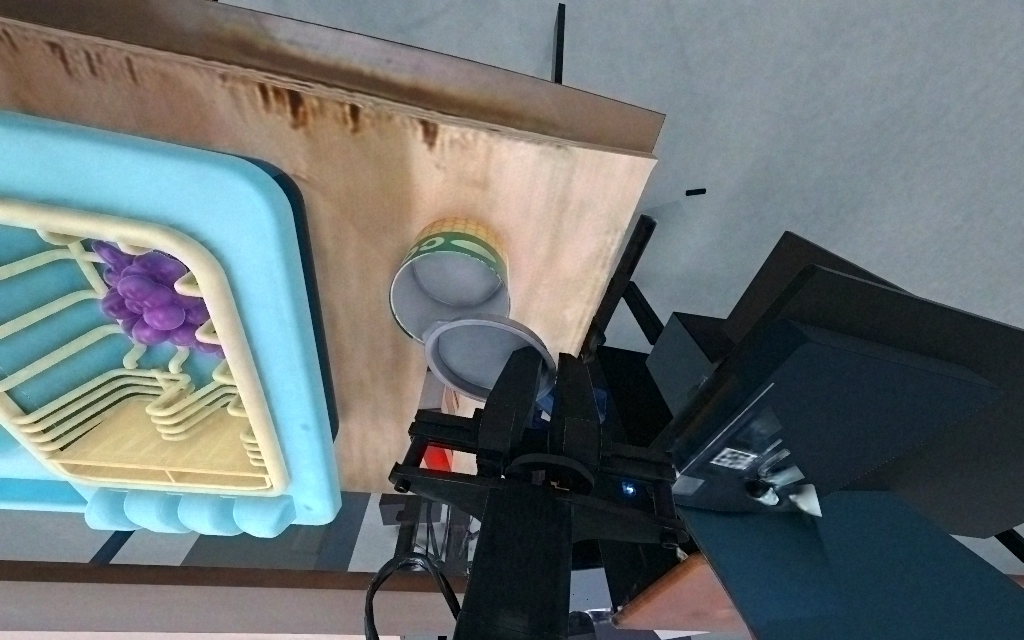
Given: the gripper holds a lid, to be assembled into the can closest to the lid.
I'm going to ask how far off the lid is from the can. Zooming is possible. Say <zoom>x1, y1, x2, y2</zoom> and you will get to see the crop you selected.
<zoom>320, 150, 680, 510</zoom>
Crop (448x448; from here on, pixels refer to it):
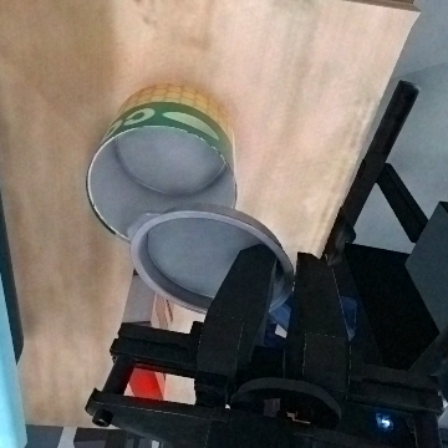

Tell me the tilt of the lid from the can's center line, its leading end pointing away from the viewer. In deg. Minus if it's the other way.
-12

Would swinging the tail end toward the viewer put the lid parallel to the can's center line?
Yes

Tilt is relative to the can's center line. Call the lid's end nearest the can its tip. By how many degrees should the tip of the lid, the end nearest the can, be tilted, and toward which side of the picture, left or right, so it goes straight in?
11° to the left

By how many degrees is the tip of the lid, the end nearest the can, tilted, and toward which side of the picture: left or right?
11° to the right

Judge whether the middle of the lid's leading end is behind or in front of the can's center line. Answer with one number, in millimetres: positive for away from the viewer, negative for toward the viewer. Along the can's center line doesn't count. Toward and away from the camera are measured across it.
7

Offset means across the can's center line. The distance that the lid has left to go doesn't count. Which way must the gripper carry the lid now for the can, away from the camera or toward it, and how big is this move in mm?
Toward the camera, 7 mm.
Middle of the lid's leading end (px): (215, 254)
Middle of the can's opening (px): (163, 193)
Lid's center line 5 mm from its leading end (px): (213, 264)
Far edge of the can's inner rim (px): (159, 247)
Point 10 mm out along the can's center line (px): (160, 205)
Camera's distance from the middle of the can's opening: 18.9 cm
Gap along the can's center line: 29 mm
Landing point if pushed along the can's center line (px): (216, 212)
